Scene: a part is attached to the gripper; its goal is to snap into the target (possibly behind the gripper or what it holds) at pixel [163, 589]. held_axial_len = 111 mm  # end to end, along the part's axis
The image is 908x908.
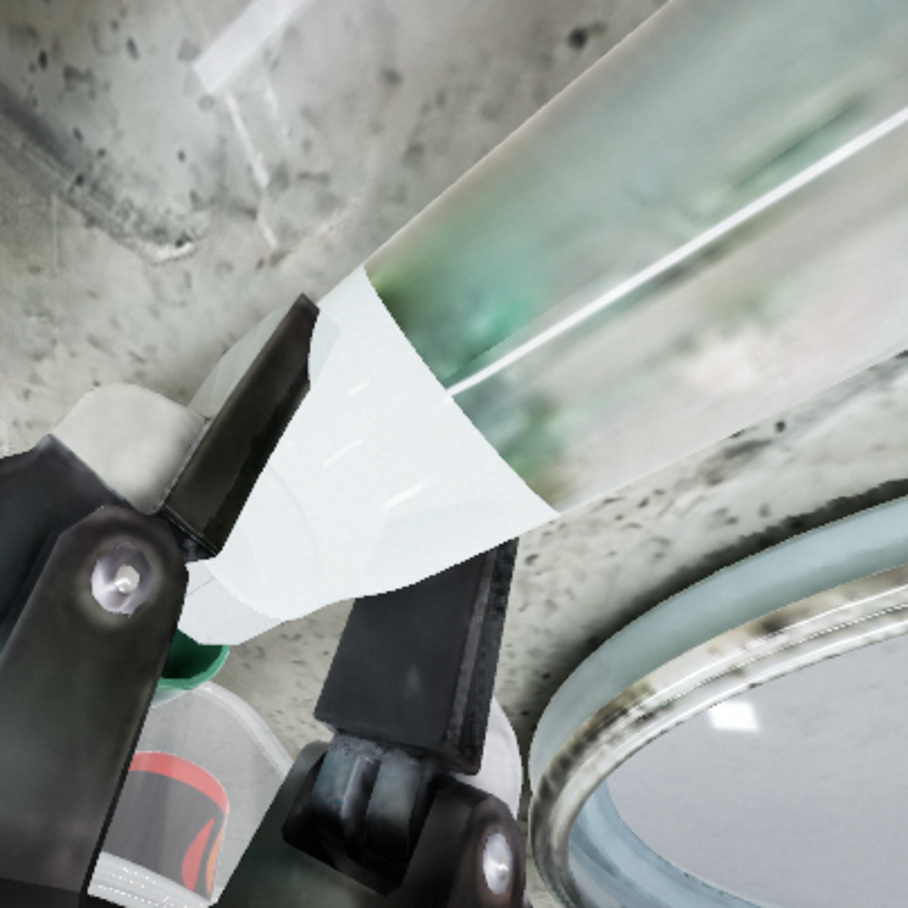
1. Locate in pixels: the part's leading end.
(200, 552)
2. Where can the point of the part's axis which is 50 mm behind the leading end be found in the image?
(426, 398)
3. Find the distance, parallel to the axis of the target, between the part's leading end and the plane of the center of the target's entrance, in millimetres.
17 mm
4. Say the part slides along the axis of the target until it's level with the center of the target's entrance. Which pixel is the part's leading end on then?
(149, 589)
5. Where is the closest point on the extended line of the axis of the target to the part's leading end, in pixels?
(215, 553)
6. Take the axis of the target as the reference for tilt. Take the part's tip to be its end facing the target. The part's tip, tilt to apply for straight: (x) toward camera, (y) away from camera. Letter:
x
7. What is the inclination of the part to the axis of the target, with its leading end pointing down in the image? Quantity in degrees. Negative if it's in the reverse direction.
-1
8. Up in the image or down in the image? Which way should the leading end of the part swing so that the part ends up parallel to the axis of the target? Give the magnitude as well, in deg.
down, 1°
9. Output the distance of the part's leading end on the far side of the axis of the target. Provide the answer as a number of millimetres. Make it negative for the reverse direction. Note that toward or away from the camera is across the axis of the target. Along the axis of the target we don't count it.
-4
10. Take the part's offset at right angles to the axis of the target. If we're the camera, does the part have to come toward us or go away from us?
away from us
